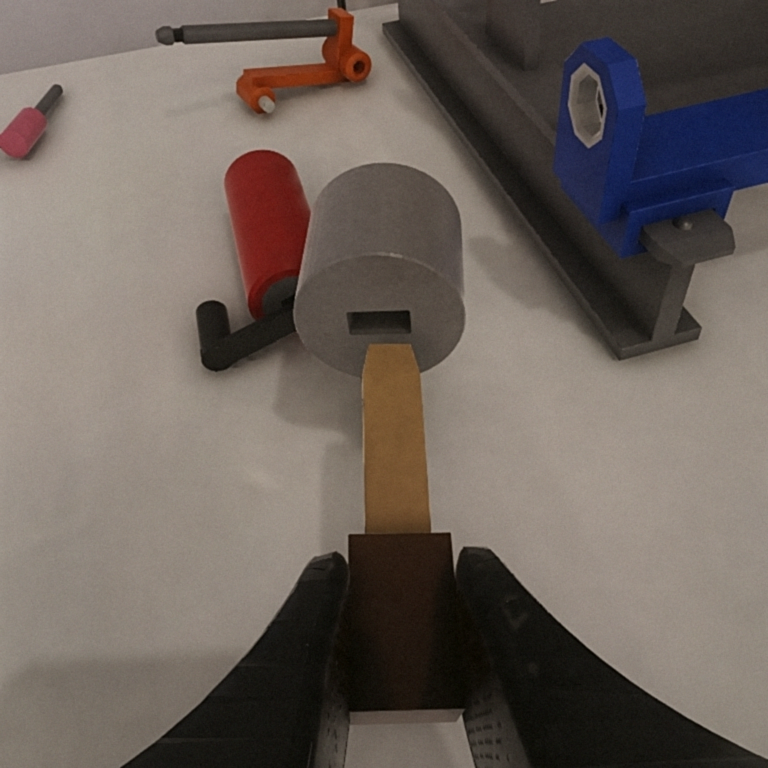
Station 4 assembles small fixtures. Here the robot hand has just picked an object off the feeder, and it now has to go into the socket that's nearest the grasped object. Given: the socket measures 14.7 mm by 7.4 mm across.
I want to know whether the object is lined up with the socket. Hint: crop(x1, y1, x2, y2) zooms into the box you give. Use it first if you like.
crop(190, 230, 540, 580)
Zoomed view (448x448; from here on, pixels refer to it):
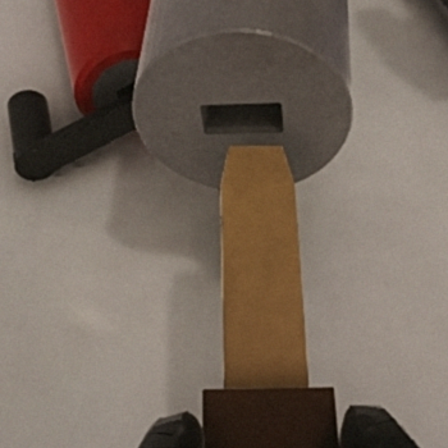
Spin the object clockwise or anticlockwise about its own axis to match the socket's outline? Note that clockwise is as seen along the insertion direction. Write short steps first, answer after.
Across its leading end, its midline runs from (227, 148) to (283, 147)
Matched to the socket, that would run from (227, 150) to (283, 146)
So it's rolled about 6° clockwise
So: Anticlockwise
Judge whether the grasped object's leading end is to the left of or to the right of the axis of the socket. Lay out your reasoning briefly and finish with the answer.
Leading end at (255, 148), socket at (242, 119)
Gap along the axis ≈ 12.1 mm
Pushed straight in, it lands at (257, 99)
Its miss has a component of 14.5 px to the right
Scale that way ≈ 5.56 px/mm
Offset = 14.5 / 5.56 = 2.6 mm
So: Right
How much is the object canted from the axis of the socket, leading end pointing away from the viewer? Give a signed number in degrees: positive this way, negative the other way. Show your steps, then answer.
If it were straight, the object would be seen about 45° from end-on
It's seen about 53° from end-on
Its rear end leans 53 - 45 = 8° away from the viewer, so its leading end points toward the viewer
So: -8
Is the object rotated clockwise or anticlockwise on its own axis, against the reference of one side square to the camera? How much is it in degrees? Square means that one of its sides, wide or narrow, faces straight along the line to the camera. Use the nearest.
Clockwise, 4 degrees
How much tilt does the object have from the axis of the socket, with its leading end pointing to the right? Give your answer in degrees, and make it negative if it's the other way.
-4
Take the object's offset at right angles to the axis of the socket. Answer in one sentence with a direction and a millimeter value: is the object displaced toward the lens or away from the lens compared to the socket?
It is displaced 4.9 mm toward the lens.
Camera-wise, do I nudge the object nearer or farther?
farther
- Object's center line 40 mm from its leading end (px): (264, 368)
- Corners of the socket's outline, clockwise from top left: (199, 105), (281, 102), (283, 132), (204, 134)
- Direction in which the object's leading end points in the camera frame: [-0.03, -0.83, 0.56]
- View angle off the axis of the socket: 43 degrees
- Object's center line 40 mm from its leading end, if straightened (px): (244, 350)
